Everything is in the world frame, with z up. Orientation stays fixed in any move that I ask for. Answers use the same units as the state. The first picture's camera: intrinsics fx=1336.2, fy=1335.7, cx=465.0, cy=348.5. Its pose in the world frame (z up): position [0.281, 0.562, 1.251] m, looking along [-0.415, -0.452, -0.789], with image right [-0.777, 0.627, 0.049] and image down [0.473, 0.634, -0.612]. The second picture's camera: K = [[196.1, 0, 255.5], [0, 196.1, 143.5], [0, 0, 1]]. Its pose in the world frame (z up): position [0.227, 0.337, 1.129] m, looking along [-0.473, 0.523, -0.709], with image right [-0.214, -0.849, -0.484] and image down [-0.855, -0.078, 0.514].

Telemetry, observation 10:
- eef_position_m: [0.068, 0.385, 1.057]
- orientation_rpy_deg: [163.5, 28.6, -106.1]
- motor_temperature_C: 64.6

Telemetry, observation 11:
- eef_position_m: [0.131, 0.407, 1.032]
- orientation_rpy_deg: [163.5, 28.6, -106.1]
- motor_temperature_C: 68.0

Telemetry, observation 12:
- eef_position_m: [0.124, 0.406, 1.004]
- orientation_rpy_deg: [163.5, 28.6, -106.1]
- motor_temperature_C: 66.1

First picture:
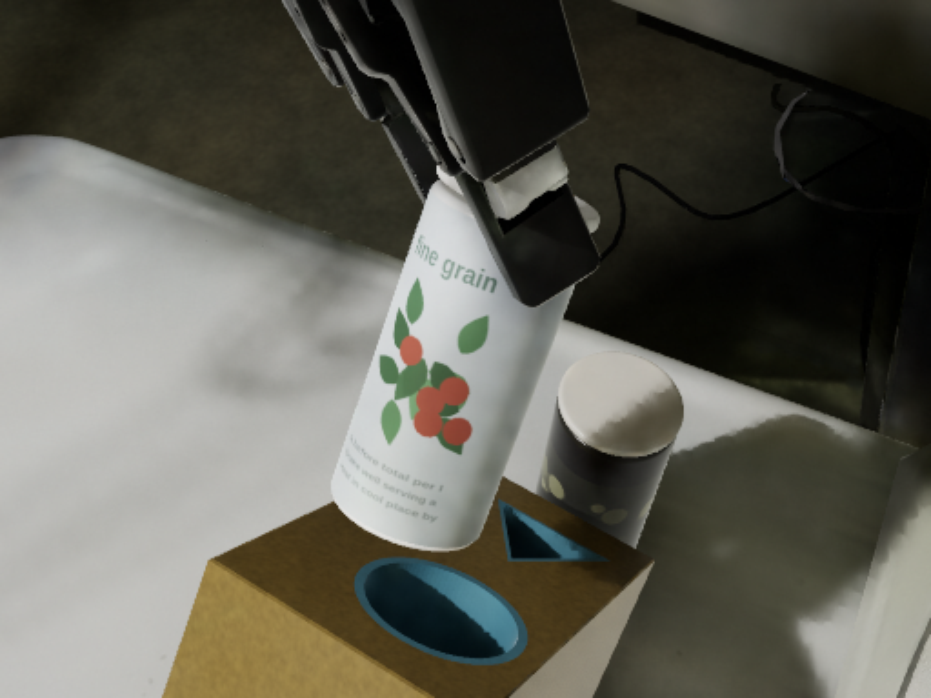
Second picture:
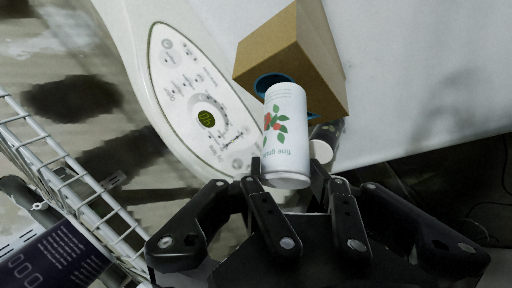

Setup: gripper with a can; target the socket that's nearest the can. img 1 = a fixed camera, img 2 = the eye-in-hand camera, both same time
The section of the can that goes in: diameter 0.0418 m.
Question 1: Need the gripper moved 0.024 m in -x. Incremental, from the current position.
[-0.024, 0.000, 0.000]

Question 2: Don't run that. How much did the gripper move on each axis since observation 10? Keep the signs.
[0.056, 0.021, -0.053]
